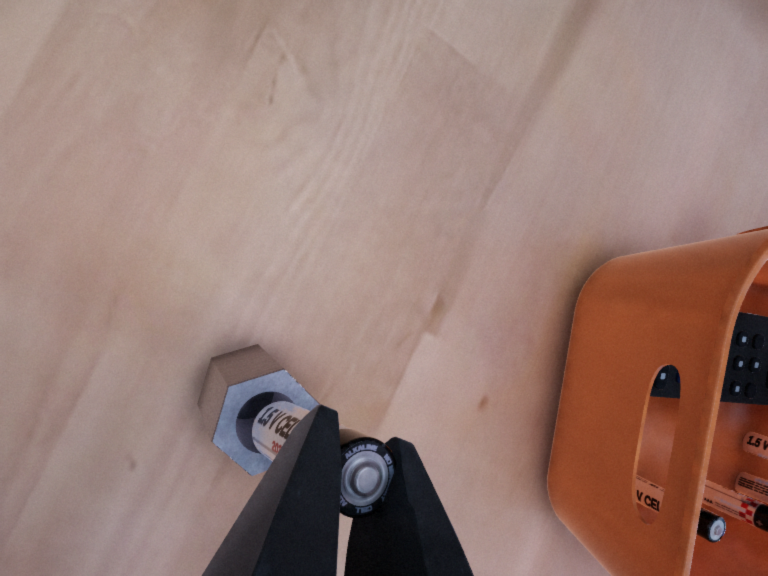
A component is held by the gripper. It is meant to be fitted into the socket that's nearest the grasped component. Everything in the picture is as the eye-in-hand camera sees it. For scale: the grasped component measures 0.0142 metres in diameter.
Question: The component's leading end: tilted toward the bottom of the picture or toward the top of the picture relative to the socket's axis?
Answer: Down

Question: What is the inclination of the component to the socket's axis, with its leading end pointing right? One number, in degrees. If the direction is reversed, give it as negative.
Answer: -5

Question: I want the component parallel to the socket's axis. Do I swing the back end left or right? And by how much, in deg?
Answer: Left, 5 degrees

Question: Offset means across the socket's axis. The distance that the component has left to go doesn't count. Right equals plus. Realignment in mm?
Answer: -0.9 mm

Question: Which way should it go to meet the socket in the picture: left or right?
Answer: Left

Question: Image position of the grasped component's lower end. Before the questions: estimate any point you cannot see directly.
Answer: [278, 429]

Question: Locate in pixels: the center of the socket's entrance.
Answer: [268, 422]

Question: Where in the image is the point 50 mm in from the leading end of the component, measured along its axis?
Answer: [367, 479]

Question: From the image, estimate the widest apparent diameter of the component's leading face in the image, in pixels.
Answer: 59 px

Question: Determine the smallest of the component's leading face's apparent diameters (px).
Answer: 52 px

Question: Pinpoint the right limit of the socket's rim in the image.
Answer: [299, 418]

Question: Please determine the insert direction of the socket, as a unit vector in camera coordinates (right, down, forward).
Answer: [-0.40, -0.10, 0.91]

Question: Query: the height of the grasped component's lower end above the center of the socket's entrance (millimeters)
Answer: 8.6 mm

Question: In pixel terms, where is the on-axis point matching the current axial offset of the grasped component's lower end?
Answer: [275, 433]

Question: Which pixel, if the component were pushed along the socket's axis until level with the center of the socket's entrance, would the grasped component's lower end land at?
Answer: [271, 418]
